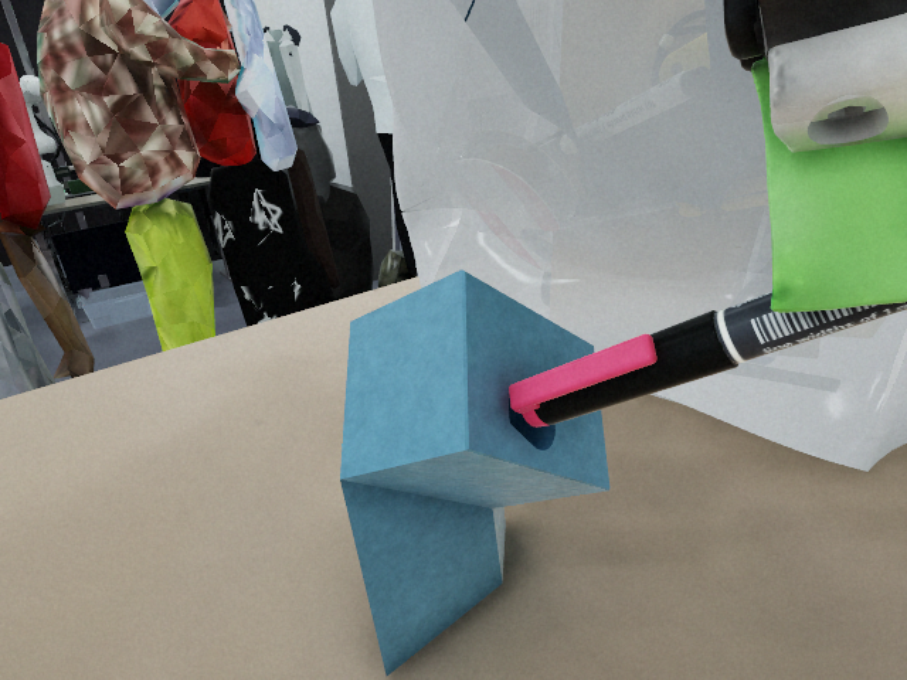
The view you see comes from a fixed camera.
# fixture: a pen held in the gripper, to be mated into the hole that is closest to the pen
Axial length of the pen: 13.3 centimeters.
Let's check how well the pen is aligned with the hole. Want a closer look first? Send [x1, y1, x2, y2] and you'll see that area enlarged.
[410, 290, 770, 650]
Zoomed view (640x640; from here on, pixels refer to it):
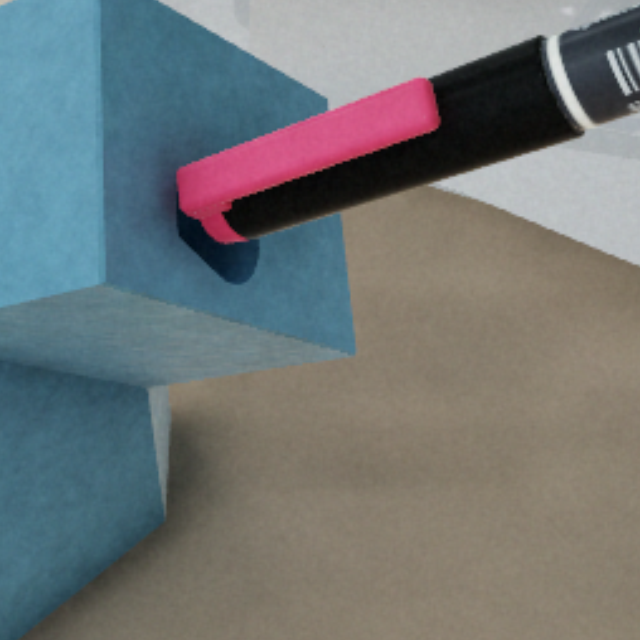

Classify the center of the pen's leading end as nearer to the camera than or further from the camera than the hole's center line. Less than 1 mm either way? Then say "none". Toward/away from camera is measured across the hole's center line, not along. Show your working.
Leading end at [207, 203], hole at [219, 222]
Gap along the axis ≈ 2.3 mm
Pushed straight in, it lands at [192, 207]
Its miss has a component of 21.7 px nearer to the camera
Scale that way ≈ 4.21 px/mm
Offset = 21.7 / 4.21 = 5.2 mm
So: nearer

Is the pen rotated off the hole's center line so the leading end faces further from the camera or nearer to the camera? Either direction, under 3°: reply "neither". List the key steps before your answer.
If it were straight, the pen would be seen about 57° from end-on
It's seen about 59° from end-on
Its rear end leans 59 - 57 = 2° further from the camera, so its leading end points nearer to the camera
So: neither

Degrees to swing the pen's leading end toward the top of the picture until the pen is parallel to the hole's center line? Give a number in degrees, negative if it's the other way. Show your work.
Leading end at [207, 203]
30 mm back along its center line: [426, 125]
If it were straight, that would be at [430, 142]
The difference has a component of 17.4 px toward the top of the picture
At about 9.14 px/mm, that's 17.4 / 9.14 = 1.9 mm
Its rear end leans asin(1.9 / 30) = 4° that way, so its leading end points toward the bottom of the picture
So: 4
